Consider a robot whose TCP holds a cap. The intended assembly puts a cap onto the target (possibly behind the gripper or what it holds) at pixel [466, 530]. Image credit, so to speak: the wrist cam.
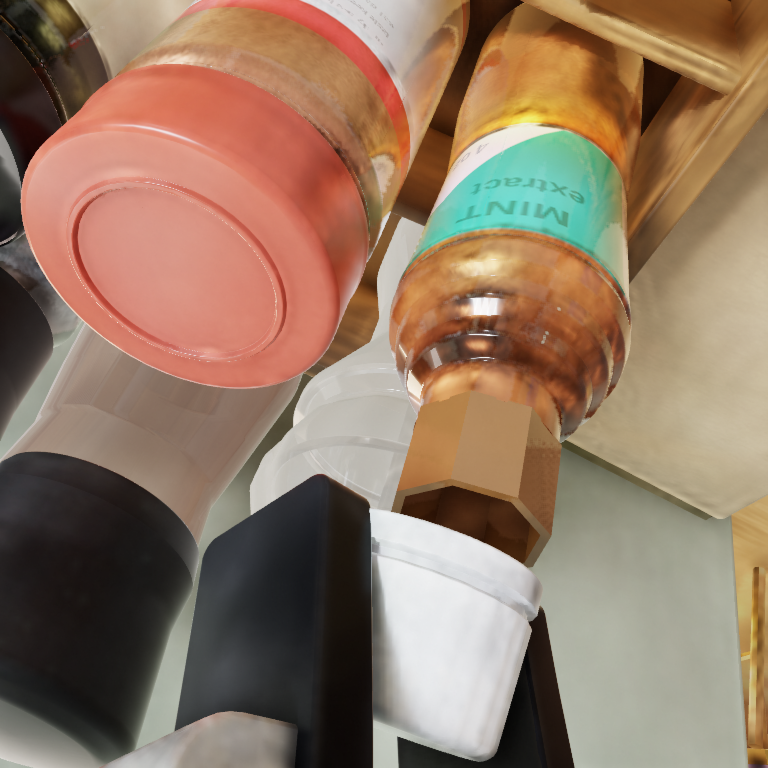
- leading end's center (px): (424, 554)
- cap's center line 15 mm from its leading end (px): (387, 677)
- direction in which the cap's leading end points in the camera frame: [0.31, -0.85, 0.42]
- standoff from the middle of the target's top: 12.5 mm
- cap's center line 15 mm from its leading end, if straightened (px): (396, 671)
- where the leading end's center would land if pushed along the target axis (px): (443, 474)
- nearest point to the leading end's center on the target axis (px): (450, 607)

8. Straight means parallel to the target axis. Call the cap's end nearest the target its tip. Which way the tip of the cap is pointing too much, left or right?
It points too much to the right.

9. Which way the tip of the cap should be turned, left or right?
It should be turned to the left.

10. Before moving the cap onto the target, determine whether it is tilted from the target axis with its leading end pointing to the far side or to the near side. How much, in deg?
near side, 16°

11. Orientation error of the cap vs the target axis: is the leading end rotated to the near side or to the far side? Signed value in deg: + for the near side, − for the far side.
16

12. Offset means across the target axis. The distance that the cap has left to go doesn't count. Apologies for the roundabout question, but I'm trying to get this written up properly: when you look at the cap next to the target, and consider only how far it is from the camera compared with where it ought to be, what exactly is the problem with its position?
It's too close to the camera

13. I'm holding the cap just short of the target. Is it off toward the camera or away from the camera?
It's off toward the camera.
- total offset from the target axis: 13.0 mm
